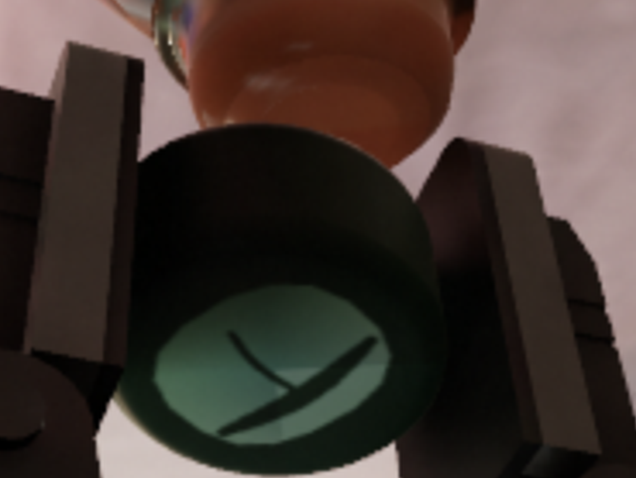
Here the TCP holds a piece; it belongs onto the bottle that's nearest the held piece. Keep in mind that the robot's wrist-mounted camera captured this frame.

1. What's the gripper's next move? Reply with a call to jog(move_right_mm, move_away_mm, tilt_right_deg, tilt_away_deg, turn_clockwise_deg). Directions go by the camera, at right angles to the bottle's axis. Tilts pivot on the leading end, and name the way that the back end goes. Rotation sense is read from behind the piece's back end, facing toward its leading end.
jog(7.3, 0.1, 1, 14, 0)
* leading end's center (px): (263, 246)
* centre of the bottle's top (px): (329, 132)
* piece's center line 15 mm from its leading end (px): (270, 363)
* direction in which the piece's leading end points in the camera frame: [-0.06, -0.68, 0.73]
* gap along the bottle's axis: 12.2 mm
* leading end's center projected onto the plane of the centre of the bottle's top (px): (253, 141)
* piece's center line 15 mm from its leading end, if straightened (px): (278, 388)
